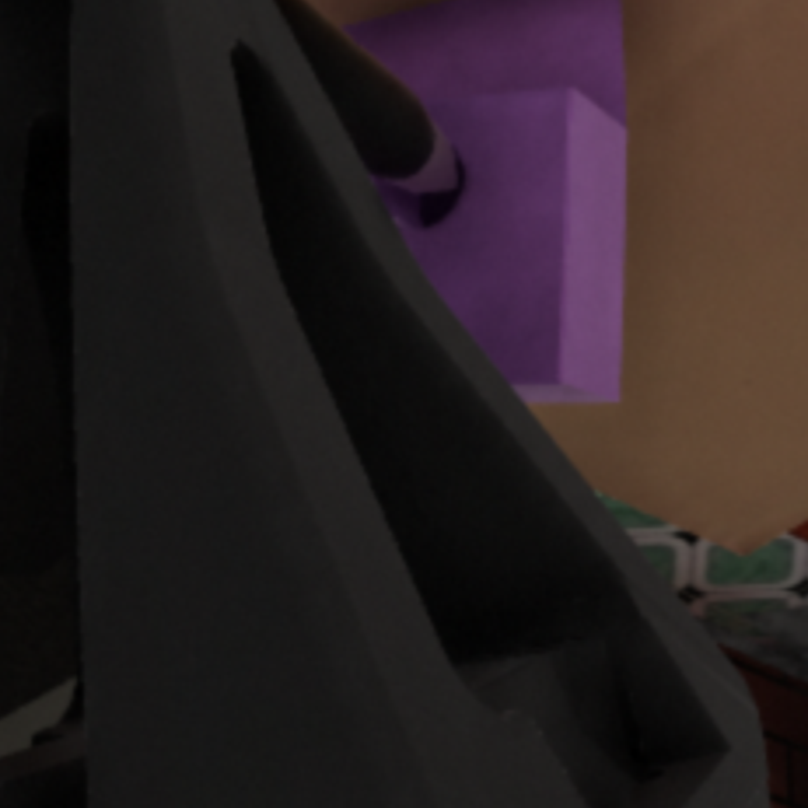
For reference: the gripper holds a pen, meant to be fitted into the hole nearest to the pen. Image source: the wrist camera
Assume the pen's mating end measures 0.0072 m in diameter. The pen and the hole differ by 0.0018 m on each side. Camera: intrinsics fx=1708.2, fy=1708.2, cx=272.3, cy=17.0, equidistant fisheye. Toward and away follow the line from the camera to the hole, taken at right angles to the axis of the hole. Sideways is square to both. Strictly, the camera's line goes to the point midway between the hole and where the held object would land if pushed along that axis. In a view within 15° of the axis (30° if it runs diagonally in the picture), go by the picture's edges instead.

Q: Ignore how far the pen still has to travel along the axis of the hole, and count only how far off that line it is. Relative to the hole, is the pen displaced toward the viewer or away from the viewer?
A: Toward the viewer

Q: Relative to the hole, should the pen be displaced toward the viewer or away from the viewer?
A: Away from the viewer

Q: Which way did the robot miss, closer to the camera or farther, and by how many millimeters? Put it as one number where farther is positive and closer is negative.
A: -4.7 mm

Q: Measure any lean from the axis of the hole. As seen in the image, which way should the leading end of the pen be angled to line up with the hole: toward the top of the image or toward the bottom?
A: top

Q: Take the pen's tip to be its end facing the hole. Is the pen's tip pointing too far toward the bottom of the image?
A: Yes

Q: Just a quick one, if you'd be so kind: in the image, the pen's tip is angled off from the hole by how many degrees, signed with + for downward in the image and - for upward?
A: +4°
